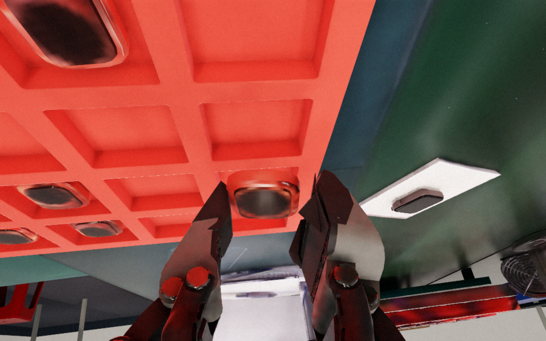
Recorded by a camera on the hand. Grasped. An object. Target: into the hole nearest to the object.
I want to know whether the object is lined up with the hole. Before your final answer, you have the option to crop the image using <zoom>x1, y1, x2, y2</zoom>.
<zoom>140, 50, 350, 260</zoom>
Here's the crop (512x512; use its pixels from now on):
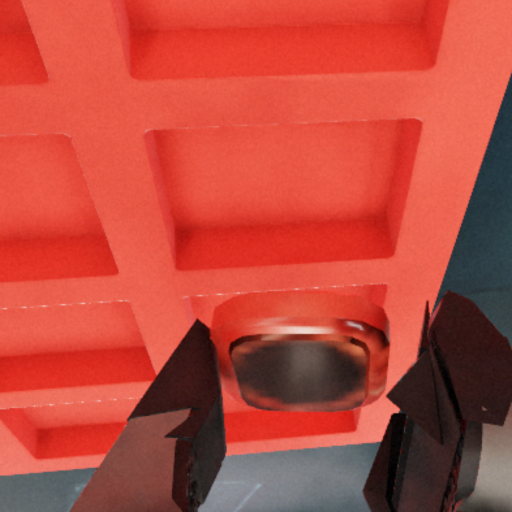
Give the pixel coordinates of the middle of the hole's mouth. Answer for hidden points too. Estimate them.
[286, 204]
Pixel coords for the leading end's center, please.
[302, 334]
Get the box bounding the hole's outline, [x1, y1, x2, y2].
[143, 117, 431, 273]
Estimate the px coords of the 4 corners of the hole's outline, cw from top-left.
[143, 131], [431, 117], [393, 258], [170, 273]
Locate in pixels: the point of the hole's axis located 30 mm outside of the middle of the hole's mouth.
[300, 332]
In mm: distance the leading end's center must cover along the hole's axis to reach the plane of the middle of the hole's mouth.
30 mm
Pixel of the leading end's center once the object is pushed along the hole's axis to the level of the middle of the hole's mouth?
[287, 206]
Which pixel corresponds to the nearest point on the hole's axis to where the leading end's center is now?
[300, 332]
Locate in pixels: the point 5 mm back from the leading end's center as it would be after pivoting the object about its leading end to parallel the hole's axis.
[305, 357]
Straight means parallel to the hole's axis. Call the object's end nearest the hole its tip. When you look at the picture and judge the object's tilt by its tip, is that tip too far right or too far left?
The tip is too far right.
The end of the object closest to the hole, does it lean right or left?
It leans right.
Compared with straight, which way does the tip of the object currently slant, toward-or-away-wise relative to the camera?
Away from the camera
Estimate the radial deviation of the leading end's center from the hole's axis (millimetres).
1
